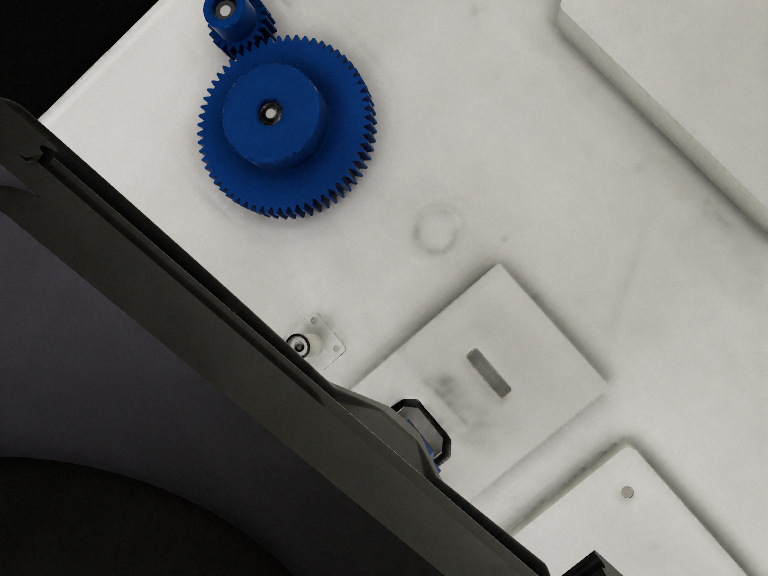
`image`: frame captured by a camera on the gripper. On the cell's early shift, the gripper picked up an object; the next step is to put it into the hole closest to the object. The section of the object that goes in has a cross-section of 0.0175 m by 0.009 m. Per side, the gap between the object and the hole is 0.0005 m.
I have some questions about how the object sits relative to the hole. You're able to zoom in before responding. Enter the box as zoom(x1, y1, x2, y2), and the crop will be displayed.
zoom(330, 370, 450, 490)
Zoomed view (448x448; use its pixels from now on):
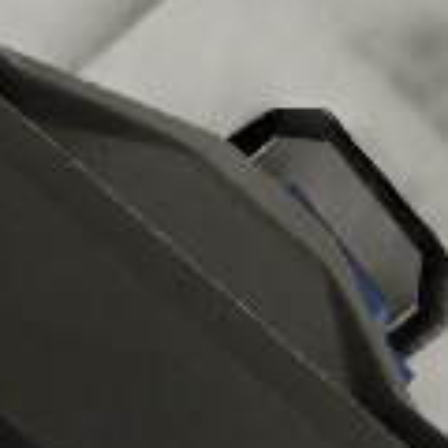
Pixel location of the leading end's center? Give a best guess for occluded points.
(296, 277)
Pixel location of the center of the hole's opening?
(330, 235)
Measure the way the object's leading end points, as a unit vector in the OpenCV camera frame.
[0.29, 0.02, 0.96]
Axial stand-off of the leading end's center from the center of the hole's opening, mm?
Can't tell exactly from nearly end-on: about 18 to 39 mm. A side view would settle it.
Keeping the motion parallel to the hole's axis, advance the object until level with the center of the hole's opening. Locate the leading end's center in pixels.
(337, 237)
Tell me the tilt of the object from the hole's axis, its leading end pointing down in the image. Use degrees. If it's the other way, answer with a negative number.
-3.6
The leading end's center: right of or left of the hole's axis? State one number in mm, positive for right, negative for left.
0.6
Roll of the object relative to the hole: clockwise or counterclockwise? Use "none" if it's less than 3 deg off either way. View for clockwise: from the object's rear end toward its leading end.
none
